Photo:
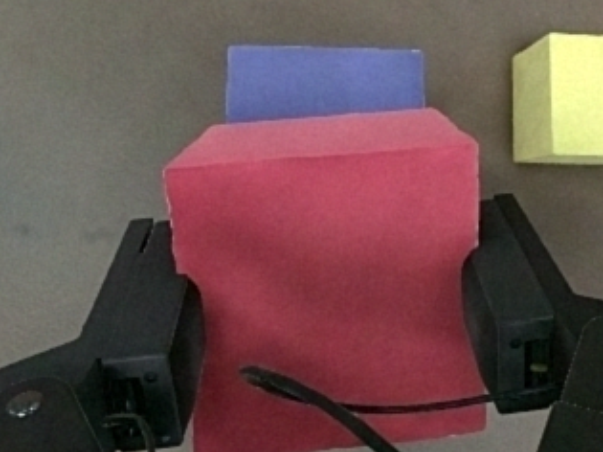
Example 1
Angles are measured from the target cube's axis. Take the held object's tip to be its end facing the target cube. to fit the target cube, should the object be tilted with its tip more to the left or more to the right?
left
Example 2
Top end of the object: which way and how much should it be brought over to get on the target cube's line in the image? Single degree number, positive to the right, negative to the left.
3°
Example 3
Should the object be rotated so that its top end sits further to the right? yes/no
yes
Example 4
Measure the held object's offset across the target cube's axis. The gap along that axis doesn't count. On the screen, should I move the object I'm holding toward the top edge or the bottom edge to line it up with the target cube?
top
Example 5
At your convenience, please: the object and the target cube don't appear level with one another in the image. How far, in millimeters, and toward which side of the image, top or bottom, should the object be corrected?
Toward the top, 21.5 mm
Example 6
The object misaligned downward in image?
Yes
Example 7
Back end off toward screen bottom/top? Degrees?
Toward screen bottom, 16°
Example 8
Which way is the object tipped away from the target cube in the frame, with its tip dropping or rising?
rising
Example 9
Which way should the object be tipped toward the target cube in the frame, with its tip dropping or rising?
dropping
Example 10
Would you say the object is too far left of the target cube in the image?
No
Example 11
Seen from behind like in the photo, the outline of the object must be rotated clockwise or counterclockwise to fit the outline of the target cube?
clockwise
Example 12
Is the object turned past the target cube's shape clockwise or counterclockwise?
counterclockwise
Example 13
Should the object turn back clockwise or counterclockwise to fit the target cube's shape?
clockwise
